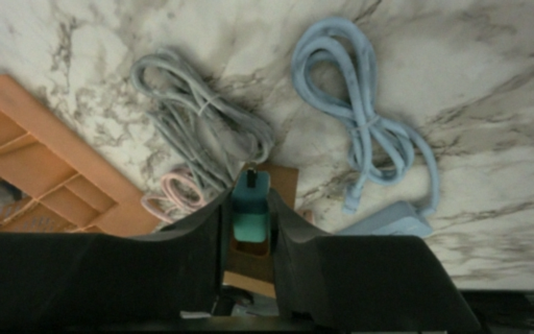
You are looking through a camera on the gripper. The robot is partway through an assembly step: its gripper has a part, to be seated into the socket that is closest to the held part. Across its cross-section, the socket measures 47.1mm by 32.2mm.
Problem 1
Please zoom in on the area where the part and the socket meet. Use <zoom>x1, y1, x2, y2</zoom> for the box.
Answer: <zoom>170, 160, 330, 320</zoom>
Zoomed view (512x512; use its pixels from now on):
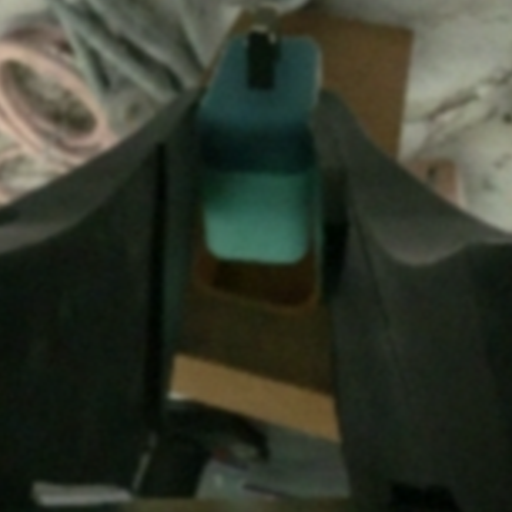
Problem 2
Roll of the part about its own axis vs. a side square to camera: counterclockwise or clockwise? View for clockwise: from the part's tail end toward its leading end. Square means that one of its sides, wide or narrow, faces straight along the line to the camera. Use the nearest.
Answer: clockwise
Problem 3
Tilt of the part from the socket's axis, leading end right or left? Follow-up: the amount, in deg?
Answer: right, 0.6°
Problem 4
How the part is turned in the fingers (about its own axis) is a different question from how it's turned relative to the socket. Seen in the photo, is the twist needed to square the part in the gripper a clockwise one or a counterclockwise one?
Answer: It's a counterclockwise twist.
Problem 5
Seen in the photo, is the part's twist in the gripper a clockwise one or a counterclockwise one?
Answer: It's a clockwise twist.
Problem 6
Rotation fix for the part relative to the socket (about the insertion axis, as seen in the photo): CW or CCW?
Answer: CW
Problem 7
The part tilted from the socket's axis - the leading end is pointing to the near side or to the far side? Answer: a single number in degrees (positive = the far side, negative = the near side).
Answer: -8.9
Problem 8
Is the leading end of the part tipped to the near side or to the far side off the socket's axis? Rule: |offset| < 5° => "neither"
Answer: near side
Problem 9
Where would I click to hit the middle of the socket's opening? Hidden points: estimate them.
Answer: (273, 218)
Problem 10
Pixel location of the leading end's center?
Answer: (265, 204)
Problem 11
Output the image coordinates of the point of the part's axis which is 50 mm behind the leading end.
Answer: (264, 58)
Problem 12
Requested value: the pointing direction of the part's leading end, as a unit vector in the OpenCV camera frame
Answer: [-0.03, 0.88, 0.48]
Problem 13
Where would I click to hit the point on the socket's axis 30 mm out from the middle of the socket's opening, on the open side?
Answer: (274, 151)
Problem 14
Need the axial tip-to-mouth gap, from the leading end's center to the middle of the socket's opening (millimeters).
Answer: 4.4 mm
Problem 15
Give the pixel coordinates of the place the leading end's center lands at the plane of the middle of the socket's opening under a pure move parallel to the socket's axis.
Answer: (265, 213)
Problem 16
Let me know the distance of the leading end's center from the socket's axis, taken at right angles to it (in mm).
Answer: 2.7 mm
